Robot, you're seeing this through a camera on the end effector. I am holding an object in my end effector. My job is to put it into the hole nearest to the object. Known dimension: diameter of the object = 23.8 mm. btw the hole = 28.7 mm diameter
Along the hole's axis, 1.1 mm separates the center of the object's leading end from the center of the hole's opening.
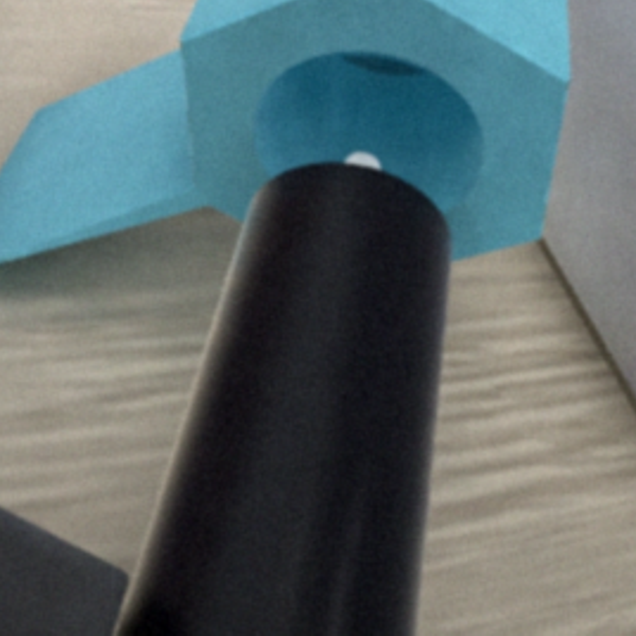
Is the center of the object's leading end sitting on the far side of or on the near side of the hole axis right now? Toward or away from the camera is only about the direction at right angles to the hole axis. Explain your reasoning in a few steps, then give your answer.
Leading end at (362, 165), hole at (366, 145)
Gap along the axis ≈ 1.1 mm
Pushed straight in, it lands at (364, 159)
Its miss has a component of 14.6 px to the far side
Scale that way ≈ 5.95 px/mm
Offset = 14.6 / 5.95 = 2.5 mm
Answer: far side
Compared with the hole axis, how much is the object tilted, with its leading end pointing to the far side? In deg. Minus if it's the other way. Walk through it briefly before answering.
If it were straight, the object would be seen about 44° from end-on
It's seen about 45° from end-on
Its tail end leans 45 - 44 = 1° to the far side, so its leading end points to the near side
Answer: -1
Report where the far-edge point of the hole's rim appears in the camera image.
(351, 224)
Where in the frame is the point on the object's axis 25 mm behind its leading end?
(329, 332)
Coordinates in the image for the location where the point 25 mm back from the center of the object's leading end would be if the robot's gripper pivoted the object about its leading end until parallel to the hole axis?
(330, 330)
